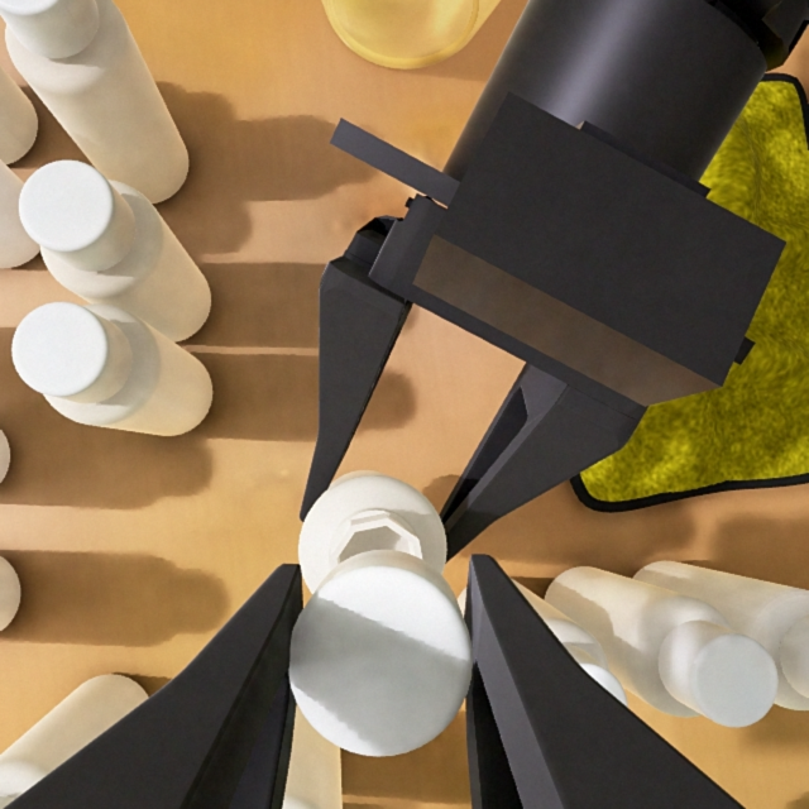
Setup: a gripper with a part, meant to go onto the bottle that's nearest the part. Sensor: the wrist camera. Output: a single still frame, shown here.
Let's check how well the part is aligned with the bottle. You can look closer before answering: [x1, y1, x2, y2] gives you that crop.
[230, 440, 540, 750]
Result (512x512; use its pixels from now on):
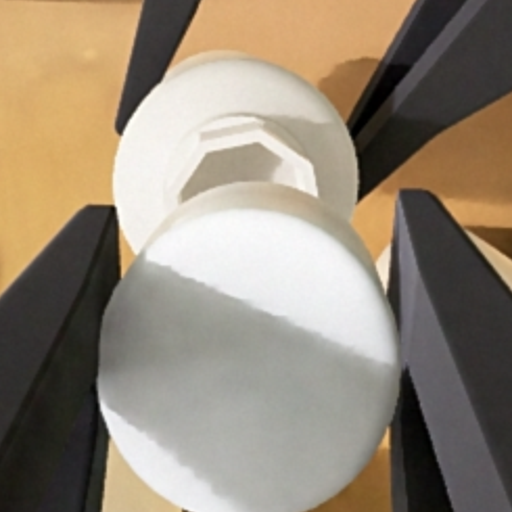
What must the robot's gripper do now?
Swing the part's tail end 4.5° right, pivoting on its leading end. Shift the part 5.2 mm up in the image. Then slide it straight on.
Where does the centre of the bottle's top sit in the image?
(245, 209)
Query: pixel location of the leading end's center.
(254, 311)
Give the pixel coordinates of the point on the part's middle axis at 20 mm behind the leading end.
(249, 359)
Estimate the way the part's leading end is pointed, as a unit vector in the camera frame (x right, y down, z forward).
[0.00, 0.10, 1.00]
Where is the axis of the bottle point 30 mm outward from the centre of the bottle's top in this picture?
(259, 250)
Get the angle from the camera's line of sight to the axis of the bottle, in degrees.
8.1°
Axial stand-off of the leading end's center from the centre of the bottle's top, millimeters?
Can't tell exactly from nearly end-on: about 30 to 47 mm. A side view would settle it.
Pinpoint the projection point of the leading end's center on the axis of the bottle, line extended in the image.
(261, 257)
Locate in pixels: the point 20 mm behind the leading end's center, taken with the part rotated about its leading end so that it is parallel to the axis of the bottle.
(268, 364)
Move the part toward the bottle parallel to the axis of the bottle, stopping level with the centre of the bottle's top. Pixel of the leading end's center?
(240, 252)
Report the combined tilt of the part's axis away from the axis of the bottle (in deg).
4.7°
